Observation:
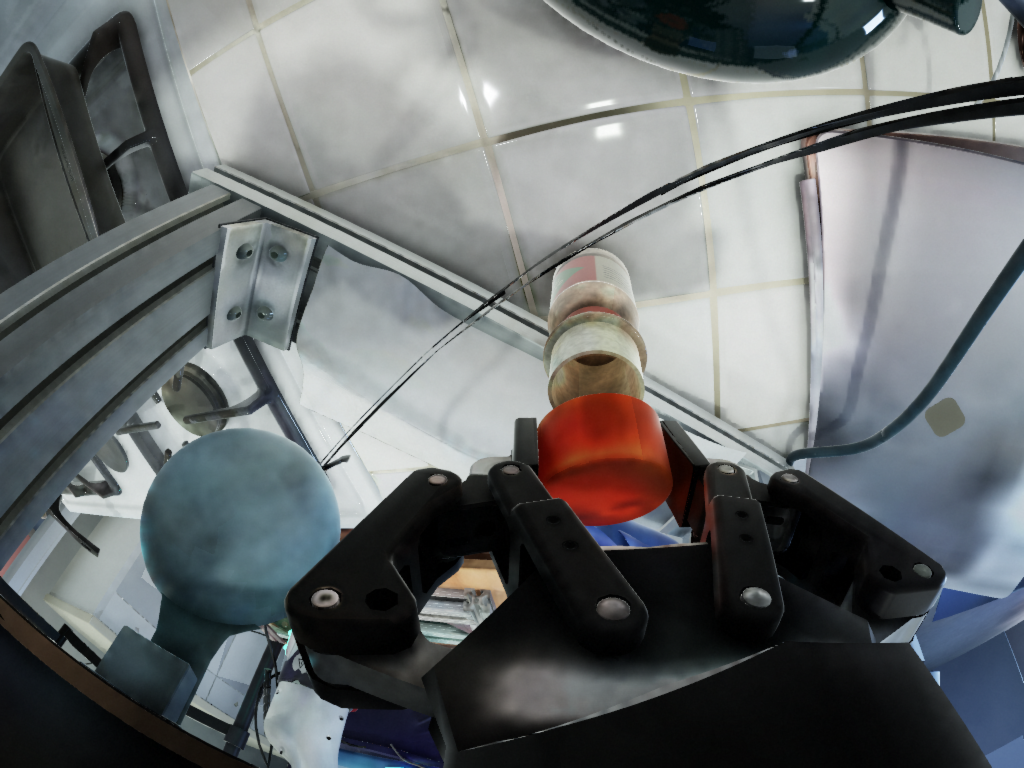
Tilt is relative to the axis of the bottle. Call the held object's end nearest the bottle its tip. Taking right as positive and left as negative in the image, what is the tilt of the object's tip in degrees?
-5°
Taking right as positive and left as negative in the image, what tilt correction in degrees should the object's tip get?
5°
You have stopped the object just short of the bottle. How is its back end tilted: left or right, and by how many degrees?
Right, 5°
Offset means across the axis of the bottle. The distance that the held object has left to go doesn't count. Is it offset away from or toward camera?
Toward
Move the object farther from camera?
Yes
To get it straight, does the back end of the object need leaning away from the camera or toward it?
Toward the camera
